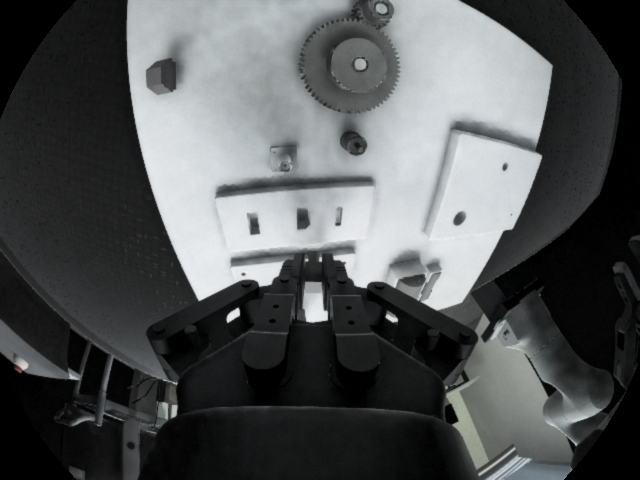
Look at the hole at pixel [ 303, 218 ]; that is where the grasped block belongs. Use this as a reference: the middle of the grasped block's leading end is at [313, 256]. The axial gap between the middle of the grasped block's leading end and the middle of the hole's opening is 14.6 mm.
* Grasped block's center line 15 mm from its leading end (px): [313, 274]
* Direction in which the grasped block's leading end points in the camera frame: [0.01, -0.83, 0.57]
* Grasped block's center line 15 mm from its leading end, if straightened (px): [317, 270]
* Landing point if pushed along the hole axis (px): [310, 244]
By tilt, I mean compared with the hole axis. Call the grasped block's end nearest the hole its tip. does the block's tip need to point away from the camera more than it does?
yes
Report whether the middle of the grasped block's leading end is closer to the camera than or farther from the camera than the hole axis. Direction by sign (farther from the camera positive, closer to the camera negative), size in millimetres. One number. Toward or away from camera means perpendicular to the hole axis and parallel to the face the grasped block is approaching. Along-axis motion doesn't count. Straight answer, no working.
26
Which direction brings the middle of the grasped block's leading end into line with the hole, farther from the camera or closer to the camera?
Closer
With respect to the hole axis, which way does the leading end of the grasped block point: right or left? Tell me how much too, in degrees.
14° right
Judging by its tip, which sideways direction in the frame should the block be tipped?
Left
